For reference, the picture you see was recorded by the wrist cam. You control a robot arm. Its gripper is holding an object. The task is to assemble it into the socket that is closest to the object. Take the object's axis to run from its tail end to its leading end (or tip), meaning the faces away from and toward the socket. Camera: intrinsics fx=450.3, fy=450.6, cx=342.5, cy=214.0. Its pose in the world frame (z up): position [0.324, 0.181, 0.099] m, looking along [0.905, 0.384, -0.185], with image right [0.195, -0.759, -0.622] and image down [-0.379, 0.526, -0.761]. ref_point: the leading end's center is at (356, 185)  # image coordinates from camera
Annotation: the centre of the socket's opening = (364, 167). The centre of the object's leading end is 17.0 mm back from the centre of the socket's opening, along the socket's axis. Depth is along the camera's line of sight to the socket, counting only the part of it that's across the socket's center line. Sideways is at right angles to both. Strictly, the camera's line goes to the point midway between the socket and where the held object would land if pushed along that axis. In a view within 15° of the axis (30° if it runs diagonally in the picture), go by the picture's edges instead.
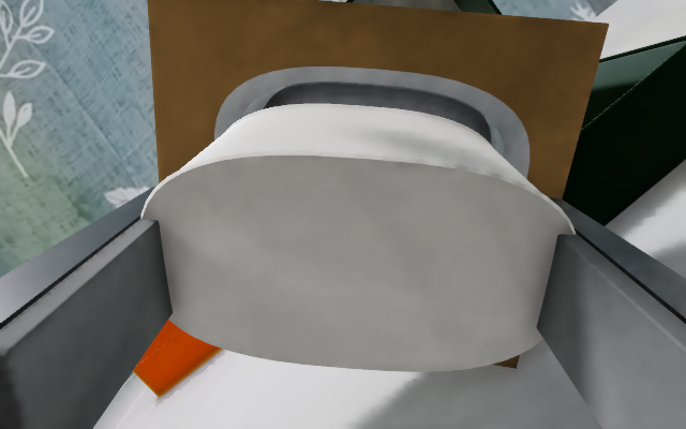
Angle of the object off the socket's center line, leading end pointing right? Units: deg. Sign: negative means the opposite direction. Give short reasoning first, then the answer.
Leading end at (356, 185)
30 mm back along its center line: (356, 238)
If it were straight, that would be at (338, 230)
The difference has a component of 19.2 px right
At about 5.33 px/mm, that's 19.2 / 5.33 = 3.6 mm
Its tail end leans asin(3.6 / 30) = 7° that way, so its leading end points left
Final answer: -7
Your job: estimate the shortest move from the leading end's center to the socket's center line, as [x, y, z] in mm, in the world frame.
[0.0, -0.5, 0.3]
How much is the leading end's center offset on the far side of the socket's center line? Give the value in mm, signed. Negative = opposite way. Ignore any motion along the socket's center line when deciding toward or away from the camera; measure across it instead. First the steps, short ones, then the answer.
Leading end at (356, 185), socket at (364, 167)
Gap along the axis ≈ 17.0 mm
Pushed straight in, it lands at (363, 168)
Its miss has a component of 1.8 px to the far side
Scale that way ≈ 3.42 px/mm
Offset = 1.8 / 3.42 = 0.5 mm
Final answer: +0.5
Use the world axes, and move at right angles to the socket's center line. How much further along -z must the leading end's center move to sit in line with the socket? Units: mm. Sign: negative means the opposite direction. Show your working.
Move right ≈ 0.0 mm, along [0.04, -0.51, -0.86]
Move to the far side ≈ -0.5 mm, along [-0.06, 0.86, -0.51]
z: 0.0 × -0.86 + -0.5 × -0.51 = 0.3 mm
Final answer: -0.3
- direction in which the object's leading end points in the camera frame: [0.03, -0.39, 0.92]
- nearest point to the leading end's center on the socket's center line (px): (357, 183)
